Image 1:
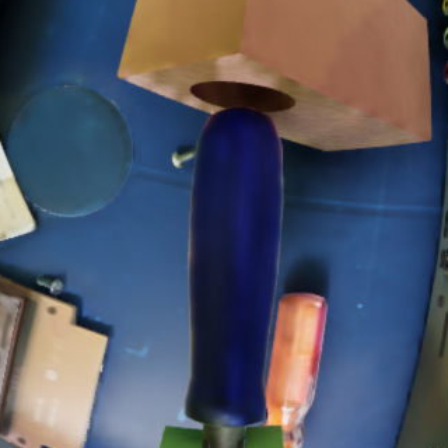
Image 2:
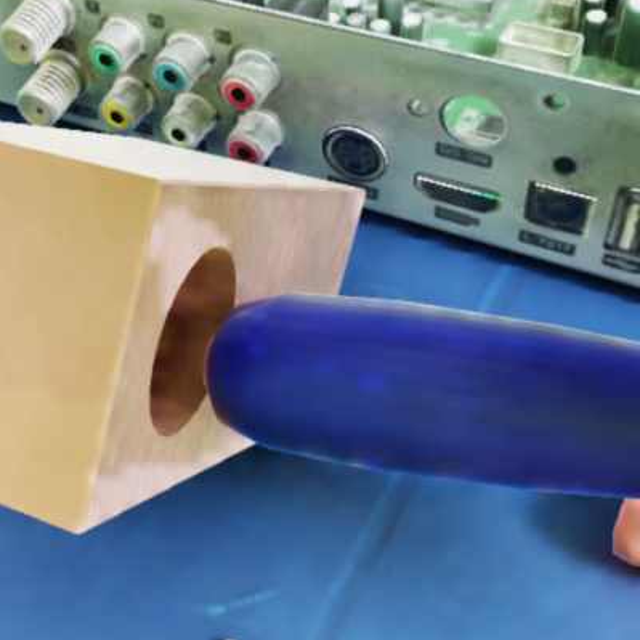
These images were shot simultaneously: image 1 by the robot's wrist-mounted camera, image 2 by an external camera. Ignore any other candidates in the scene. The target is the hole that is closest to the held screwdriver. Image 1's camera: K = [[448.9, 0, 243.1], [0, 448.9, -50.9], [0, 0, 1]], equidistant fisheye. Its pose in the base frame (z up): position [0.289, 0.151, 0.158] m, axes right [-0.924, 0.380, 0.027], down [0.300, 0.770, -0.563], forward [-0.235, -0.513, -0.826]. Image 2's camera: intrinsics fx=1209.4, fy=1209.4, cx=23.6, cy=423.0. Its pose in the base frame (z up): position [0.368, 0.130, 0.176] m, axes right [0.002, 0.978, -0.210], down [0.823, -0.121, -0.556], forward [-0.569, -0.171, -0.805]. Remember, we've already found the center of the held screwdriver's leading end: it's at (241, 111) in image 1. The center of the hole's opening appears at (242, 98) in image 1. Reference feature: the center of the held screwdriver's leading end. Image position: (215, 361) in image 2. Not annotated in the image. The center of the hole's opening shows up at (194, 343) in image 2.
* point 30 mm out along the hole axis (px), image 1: (223, 229)
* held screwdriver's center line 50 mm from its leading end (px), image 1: (229, 332)
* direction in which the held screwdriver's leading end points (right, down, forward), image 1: [0.04, -0.74, 0.68]
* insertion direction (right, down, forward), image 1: [0.13, -0.82, 0.56]
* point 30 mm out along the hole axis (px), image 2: (440, 417)
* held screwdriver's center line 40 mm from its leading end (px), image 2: (565, 411)
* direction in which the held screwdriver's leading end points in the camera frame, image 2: [-0.85, -0.16, 0.51]
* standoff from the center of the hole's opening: 2.4 mm
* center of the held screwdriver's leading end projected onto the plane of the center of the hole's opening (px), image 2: (197, 356)
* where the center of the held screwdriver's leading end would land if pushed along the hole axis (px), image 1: (242, 101)
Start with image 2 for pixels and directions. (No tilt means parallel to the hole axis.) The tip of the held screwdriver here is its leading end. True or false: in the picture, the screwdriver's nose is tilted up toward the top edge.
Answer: False
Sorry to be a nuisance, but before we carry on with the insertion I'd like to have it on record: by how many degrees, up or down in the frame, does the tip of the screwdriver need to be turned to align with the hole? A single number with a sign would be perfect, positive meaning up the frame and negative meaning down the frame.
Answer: +8°
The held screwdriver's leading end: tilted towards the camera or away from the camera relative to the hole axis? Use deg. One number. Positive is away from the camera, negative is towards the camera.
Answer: +4
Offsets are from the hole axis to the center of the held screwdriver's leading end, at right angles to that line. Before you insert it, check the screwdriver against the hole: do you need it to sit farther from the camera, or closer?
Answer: Closer
